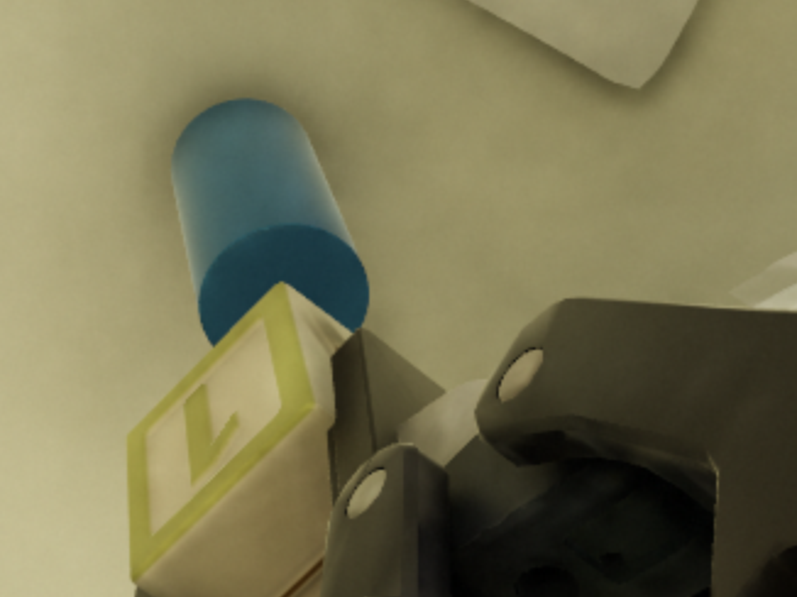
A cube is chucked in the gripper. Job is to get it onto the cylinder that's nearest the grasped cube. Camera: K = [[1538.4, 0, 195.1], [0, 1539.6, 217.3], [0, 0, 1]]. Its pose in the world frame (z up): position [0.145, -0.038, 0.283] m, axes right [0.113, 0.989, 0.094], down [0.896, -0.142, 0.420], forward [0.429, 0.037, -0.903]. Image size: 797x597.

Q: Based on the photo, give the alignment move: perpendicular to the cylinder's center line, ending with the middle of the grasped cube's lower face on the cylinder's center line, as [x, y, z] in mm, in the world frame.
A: [16.1, 6.8, 0.0]

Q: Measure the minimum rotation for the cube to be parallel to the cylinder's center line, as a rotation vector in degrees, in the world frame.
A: [-1, 1, 0]

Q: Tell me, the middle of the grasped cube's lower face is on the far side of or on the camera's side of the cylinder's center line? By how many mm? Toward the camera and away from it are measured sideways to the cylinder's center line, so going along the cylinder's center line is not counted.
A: camera's side, 17.0 mm

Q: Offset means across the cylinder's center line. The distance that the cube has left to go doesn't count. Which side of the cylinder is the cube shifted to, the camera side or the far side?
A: The camera side, 17.0 mm.

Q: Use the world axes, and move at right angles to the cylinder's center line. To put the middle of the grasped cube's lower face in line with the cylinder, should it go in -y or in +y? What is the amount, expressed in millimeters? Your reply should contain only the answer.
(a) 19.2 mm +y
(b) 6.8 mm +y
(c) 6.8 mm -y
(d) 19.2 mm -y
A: b

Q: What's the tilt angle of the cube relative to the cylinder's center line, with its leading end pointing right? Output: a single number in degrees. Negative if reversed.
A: 1

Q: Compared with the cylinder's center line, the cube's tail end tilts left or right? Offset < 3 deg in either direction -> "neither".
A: neither

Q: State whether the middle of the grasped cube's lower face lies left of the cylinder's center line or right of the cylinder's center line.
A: left

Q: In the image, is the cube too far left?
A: Yes

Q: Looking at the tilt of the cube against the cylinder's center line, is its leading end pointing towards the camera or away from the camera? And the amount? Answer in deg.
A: away, 1 deg

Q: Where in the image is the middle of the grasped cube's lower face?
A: (290, 422)

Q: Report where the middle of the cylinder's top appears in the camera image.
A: (284, 303)

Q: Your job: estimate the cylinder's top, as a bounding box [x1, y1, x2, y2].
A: [198, 224, 370, 378]

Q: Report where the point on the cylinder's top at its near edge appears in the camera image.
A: (263, 228)

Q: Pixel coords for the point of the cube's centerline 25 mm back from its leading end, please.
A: (318, 541)

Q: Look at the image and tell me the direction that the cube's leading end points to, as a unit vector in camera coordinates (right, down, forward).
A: [-0.07, -0.41, 0.91]

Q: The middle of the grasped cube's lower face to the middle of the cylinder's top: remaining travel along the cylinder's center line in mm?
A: 59.8 mm

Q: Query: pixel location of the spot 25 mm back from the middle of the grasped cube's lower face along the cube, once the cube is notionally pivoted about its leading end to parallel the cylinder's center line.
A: (323, 543)

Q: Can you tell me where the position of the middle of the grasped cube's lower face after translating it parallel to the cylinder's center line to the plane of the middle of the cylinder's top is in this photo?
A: (234, 222)
